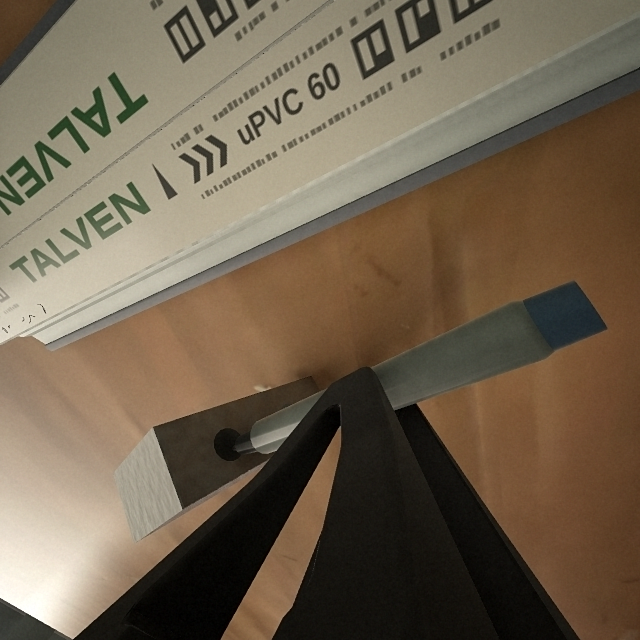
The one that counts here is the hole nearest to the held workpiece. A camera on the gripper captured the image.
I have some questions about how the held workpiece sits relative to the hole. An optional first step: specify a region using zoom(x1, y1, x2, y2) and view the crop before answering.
zoom(160, 390, 300, 530)
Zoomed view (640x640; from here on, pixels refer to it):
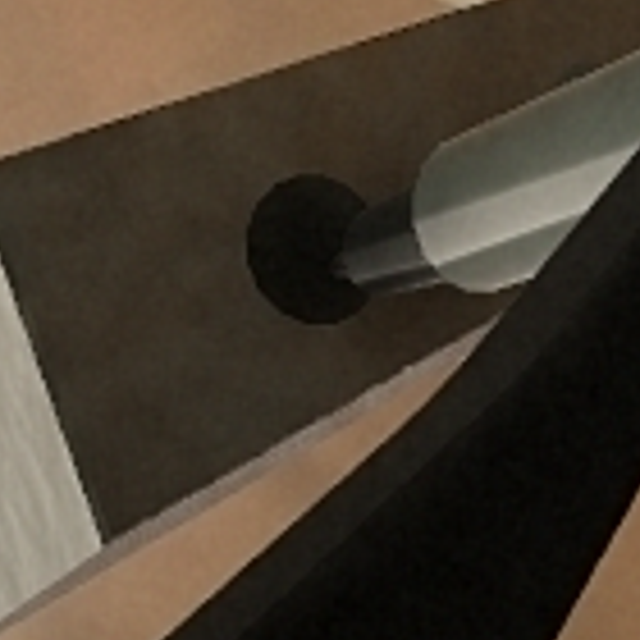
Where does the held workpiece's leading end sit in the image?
(336, 268)
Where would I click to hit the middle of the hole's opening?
(317, 247)
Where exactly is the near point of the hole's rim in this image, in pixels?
(259, 292)
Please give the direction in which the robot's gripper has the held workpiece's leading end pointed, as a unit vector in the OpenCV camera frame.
[-0.68, 0.45, 0.58]
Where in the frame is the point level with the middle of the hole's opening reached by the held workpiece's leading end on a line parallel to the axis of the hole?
(329, 273)
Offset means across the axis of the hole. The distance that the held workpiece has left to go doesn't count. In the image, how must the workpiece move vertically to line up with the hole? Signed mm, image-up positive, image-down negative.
+2.8 mm
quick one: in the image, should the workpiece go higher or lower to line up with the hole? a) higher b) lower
a
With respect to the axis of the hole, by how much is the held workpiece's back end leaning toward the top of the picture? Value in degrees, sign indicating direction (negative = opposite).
-9
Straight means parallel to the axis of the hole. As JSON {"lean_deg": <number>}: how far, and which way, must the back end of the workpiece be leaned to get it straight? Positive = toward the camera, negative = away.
{"lean_deg": -5}
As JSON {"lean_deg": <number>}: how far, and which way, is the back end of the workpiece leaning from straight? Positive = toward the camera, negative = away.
{"lean_deg": 5}
